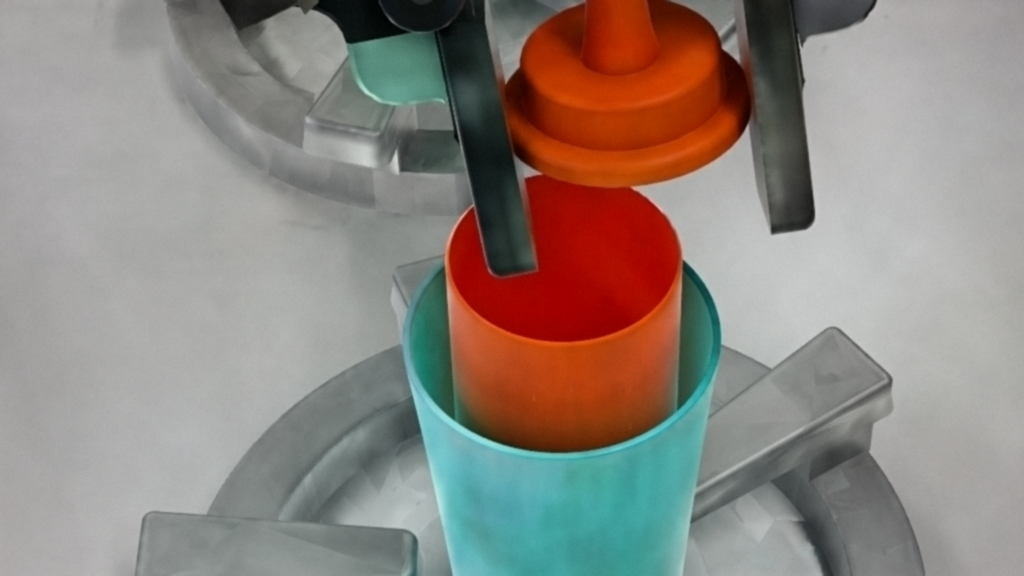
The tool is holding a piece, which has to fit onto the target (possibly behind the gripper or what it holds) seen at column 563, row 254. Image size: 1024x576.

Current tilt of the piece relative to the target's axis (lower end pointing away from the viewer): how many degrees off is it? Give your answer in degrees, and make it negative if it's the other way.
-9
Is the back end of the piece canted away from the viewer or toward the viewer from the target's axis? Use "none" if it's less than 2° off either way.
Away
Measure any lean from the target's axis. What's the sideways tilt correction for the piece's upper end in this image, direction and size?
Right, 3°
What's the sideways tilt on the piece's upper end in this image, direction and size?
Left, 3°
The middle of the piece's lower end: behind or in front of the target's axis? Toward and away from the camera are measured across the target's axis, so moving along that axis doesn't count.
Behind
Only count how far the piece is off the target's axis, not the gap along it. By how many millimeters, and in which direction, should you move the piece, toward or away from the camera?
4.4 mm toward the camera
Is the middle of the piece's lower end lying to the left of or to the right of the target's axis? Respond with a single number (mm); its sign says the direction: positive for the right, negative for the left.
9.3
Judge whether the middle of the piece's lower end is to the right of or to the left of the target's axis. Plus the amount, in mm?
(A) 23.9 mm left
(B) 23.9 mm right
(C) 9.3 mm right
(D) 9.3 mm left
C
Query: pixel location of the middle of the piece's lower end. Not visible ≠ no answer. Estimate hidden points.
(625, 112)
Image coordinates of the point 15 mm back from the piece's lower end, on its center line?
(618, 23)
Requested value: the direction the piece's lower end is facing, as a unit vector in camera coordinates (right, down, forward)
[0.10, 0.77, 0.63]
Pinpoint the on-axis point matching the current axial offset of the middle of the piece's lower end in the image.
(559, 136)
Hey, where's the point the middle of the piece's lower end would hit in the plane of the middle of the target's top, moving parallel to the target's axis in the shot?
(626, 231)
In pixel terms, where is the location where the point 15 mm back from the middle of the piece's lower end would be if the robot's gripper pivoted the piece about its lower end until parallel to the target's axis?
(624, 33)
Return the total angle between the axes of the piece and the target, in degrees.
9°
